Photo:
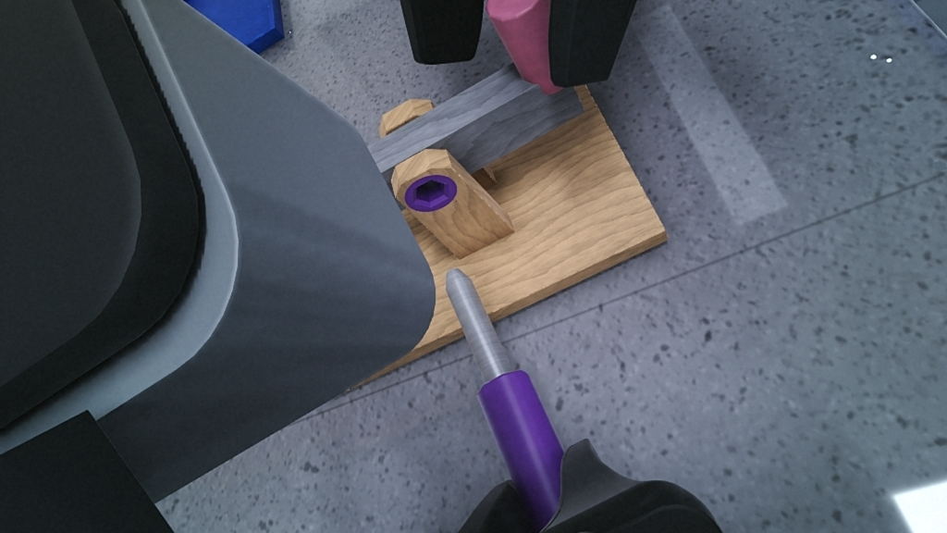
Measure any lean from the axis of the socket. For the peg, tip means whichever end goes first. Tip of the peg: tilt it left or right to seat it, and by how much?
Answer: Right by 7.0°
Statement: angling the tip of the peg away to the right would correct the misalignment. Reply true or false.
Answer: true
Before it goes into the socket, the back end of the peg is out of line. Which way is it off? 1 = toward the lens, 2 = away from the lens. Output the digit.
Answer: 2
